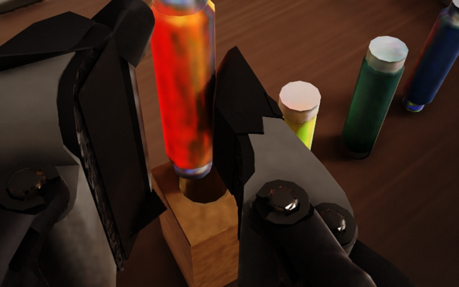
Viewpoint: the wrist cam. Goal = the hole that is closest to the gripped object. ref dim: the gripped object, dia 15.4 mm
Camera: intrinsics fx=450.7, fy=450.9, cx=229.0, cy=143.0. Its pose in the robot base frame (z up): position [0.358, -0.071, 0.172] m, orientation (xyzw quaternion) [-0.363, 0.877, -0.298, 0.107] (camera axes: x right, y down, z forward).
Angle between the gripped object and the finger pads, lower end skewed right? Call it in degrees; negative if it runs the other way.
0
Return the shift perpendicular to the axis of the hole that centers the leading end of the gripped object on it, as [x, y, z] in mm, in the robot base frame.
[-4.3, -0.6, 0.0]
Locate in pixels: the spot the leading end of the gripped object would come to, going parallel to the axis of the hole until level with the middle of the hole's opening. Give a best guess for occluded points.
(193, 174)
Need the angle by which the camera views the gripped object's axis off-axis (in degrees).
39 degrees
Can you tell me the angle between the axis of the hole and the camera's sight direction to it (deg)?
32 degrees
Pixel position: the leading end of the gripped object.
(192, 164)
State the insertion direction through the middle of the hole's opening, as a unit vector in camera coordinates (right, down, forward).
[-0.03, 0.60, 0.80]
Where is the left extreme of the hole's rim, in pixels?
(178, 182)
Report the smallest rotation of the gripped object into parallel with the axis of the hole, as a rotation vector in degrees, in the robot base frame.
[-3, -4, 0]
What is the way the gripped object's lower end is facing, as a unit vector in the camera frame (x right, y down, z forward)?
[-0.01, 0.67, 0.74]
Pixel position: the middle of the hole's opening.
(204, 181)
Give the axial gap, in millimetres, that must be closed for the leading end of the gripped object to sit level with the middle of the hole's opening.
6 mm
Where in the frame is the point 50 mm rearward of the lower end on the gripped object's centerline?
(182, 27)
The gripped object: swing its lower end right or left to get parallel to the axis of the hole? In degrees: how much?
0 degrees
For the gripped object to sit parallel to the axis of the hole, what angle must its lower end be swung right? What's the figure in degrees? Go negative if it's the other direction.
0
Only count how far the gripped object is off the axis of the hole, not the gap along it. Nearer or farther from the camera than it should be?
farther
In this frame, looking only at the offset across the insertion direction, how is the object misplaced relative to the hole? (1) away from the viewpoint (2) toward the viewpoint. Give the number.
1
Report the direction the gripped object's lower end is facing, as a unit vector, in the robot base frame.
[-0.07, 0.05, -1.00]
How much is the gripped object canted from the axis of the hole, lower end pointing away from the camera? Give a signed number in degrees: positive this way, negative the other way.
-5
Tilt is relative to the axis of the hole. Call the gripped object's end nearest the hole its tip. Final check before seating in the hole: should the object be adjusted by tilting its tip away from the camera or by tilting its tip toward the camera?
It should be adjusted by tilting its tip 5° away from the camera.
